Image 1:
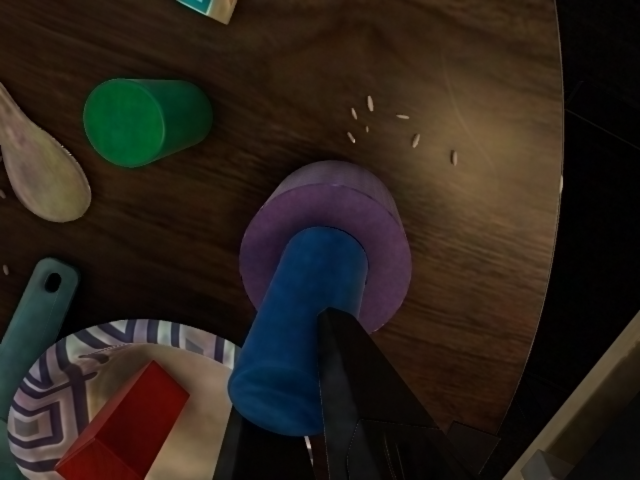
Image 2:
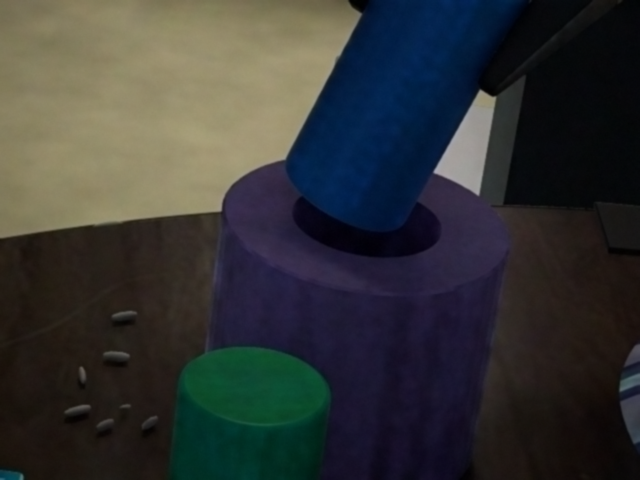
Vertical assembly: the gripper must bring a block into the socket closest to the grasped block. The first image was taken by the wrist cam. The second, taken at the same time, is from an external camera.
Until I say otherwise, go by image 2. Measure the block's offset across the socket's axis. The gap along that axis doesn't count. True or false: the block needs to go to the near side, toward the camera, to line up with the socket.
False

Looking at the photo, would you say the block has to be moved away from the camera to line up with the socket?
Yes

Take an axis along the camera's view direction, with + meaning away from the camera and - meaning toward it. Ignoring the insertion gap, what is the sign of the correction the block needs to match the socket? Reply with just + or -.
+

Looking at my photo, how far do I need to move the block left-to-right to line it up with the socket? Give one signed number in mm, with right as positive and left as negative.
+5.9 mm

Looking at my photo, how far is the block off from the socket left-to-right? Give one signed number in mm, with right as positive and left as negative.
-5.9 mm

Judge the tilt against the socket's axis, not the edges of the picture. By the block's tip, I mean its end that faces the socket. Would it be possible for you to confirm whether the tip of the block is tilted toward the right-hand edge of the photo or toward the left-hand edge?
It is tilted toward the left-hand edge.

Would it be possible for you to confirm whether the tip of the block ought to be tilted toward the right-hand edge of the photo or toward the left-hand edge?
It ought to be tilted toward the right-hand edge.
